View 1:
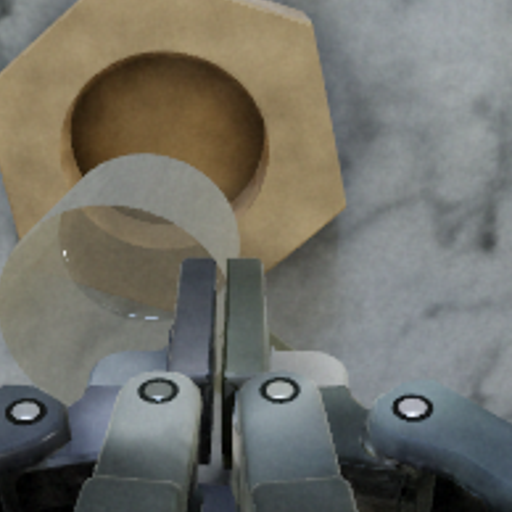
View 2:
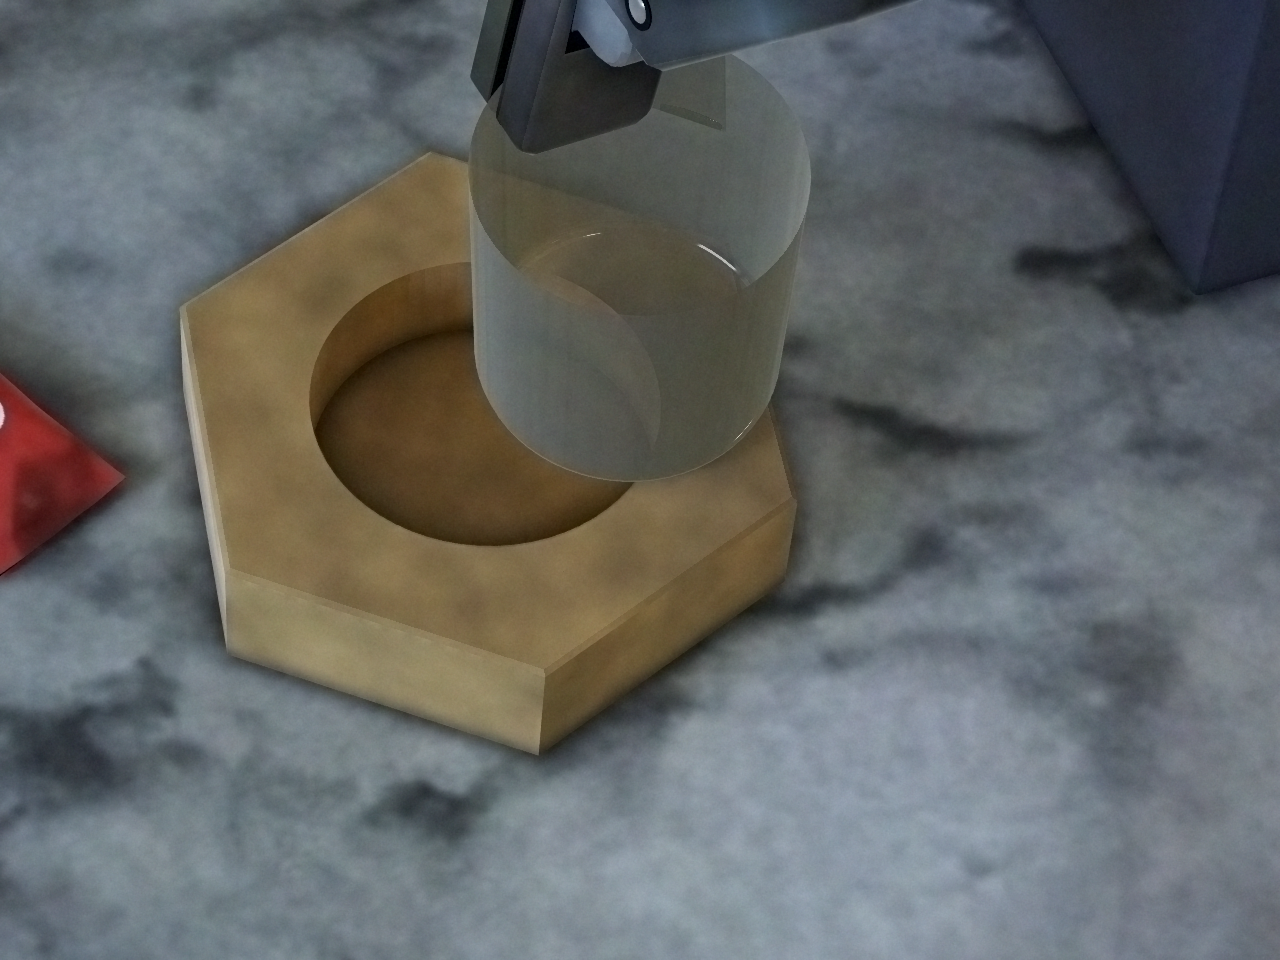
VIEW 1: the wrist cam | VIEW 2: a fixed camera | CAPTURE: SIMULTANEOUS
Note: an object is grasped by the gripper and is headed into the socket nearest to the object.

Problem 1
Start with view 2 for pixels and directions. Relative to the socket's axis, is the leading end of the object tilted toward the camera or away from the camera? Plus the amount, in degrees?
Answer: 6 degrees away

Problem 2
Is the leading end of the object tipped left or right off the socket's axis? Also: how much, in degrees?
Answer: 1 degree right

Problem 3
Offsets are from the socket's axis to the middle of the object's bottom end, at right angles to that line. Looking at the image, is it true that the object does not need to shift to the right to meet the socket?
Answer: Yes

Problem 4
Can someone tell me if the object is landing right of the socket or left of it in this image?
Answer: It's landing right of it.

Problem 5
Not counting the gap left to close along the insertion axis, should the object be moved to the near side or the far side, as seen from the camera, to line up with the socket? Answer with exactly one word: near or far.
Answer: near

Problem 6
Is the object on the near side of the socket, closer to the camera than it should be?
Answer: No
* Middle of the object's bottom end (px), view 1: [148, 238]
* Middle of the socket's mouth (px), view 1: [163, 153]
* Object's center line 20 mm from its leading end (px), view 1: [135, 267]
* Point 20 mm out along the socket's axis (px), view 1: [159, 181]
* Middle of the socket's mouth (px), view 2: [485, 400]
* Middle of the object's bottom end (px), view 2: [627, 354]
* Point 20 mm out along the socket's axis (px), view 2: [490, 315]
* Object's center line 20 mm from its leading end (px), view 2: [632, 280]
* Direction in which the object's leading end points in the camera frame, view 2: [-0.04, 0.49, 0.87]
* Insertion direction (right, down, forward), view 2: [-0.06, 0.57, 0.82]
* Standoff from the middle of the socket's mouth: 2.8 mm
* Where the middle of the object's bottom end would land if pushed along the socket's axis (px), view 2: [625, 366]
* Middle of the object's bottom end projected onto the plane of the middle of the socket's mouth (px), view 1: [149, 233]

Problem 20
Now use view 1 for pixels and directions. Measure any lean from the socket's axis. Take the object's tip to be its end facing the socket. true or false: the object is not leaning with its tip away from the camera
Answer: false

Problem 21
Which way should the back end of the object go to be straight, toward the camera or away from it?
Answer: Away from the camera, by 3°.

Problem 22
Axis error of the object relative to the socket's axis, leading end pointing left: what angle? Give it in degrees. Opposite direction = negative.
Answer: -5

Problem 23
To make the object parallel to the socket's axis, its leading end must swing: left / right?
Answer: Left
